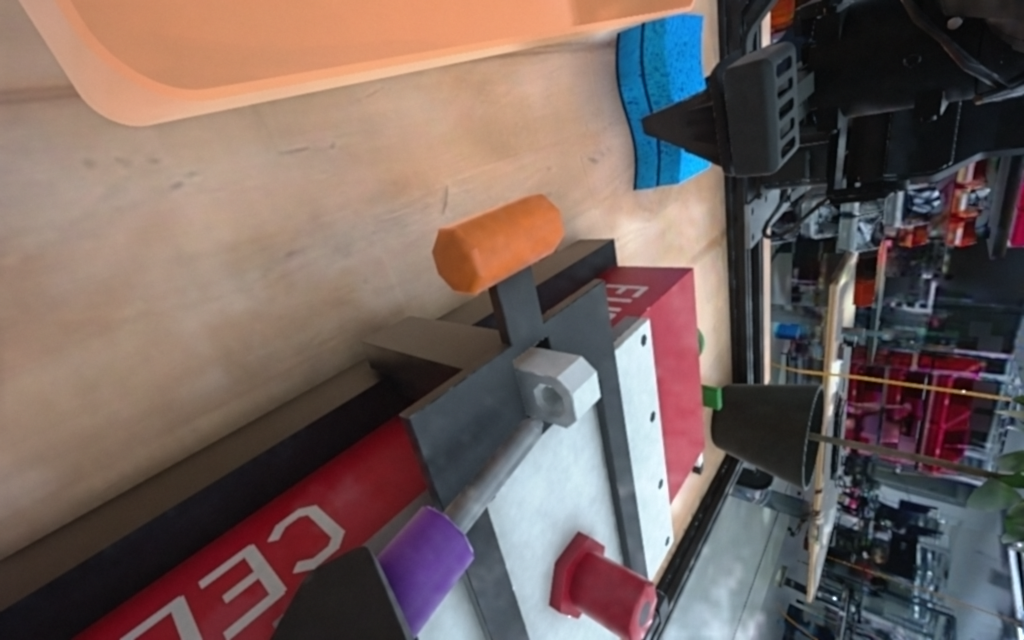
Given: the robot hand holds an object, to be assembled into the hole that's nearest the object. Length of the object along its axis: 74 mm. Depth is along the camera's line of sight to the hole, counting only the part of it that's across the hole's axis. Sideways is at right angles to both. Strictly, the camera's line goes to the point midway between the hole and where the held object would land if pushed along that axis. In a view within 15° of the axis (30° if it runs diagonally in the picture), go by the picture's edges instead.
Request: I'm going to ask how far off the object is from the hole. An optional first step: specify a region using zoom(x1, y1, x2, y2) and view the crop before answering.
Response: zoom(440, 330, 640, 530)
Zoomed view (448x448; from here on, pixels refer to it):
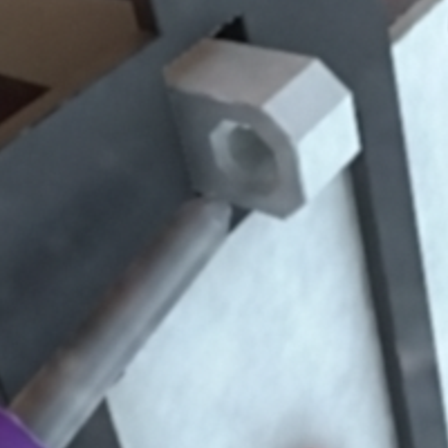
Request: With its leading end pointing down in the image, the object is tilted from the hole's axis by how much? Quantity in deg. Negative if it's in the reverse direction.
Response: -7
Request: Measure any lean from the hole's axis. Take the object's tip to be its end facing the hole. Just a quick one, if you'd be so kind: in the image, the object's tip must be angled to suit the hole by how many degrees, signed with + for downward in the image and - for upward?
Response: +7°
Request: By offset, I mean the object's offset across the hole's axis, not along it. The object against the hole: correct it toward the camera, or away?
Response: away
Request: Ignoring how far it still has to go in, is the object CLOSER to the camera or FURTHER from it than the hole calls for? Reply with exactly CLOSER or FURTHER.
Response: CLOSER
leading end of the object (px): (221, 201)
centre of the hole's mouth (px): (246, 158)
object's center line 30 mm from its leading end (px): (47, 412)
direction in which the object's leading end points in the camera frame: [0.58, -0.51, 0.64]
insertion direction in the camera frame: [0.65, -0.42, 0.63]
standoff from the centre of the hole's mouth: 7 mm
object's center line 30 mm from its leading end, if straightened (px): (24, 382)
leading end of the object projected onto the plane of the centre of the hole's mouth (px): (258, 167)
